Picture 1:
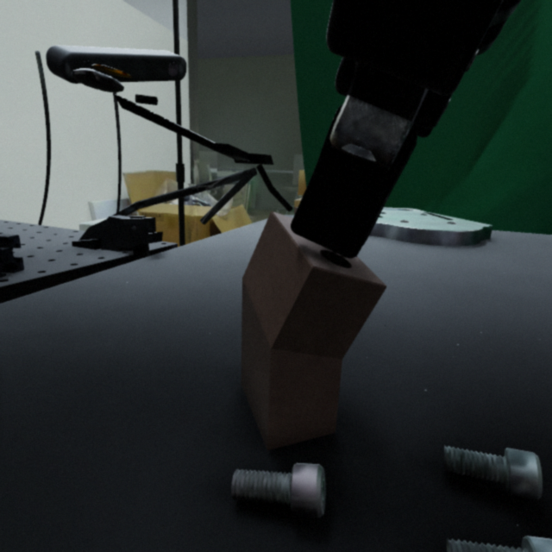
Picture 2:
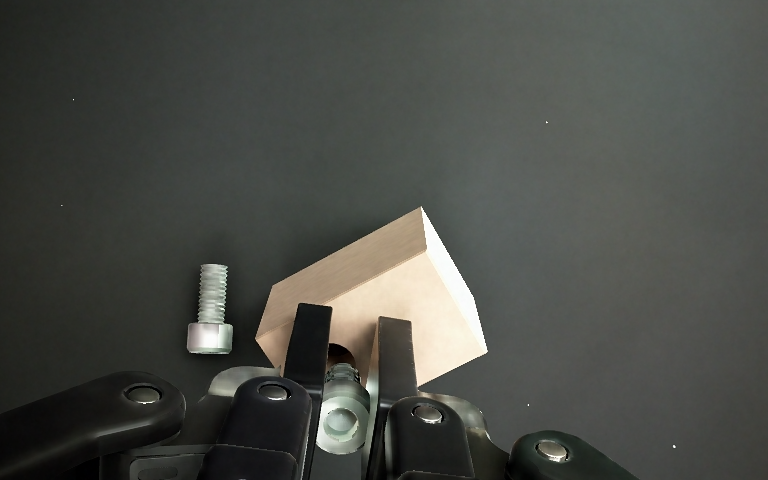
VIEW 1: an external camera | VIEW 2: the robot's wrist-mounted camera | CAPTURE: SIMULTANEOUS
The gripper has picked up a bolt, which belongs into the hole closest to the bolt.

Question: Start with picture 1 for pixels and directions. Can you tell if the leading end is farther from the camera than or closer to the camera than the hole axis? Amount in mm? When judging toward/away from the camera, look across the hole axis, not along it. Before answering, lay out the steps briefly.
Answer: Picture 1: leading end at (345, 253), hole at (335, 258)
Picture 2: leading end at (342, 380), hole at (330, 365)
Let g be the gap along the axis, d the offset away from picture 1's camera, and s the offset to the right in picture 1
s ≈ 1.9 mm
In picture 1 it looks 3.0 mm out along the axis: 0.96 g + 0.28 d = 3.0
In picture 2 it looks 3.0 mm across the axis (right is positive): 1.0 d + 0.02 s = 3.0
Solving: g = 2.3 mm, d = 3.0 mm
Answer: 3.0 mm farther
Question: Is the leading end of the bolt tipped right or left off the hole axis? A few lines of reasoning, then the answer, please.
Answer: Leading end at (345, 253)
10 mm back along its center line: (355, 223)
If it were straight, that would be at (360, 225)
The difference has a component of 5.9 px left
At about 3.25 px/mm, that's 5.9 / 3.25 = 1.8 mm
Its rear end leans asin(1.8 / 10) = 10° that way, so its leading end points right
Answer: Right
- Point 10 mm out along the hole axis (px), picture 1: (350, 230)
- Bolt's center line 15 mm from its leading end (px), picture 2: (341, 405)
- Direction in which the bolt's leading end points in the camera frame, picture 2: [-0.04, -0.16, 0.99]
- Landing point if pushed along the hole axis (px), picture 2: (343, 374)
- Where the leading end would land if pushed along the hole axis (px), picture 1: (342, 259)
